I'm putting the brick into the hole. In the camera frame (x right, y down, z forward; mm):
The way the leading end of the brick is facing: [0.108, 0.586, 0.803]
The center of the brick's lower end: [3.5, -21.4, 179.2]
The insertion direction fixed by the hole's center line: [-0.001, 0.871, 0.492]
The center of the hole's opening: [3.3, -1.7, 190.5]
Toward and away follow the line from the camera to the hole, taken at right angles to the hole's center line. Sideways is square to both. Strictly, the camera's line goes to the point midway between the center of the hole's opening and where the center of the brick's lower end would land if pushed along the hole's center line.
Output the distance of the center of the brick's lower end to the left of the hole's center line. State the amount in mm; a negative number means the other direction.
-0.1
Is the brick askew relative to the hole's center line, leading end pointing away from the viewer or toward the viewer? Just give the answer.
away
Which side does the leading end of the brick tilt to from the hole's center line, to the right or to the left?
right
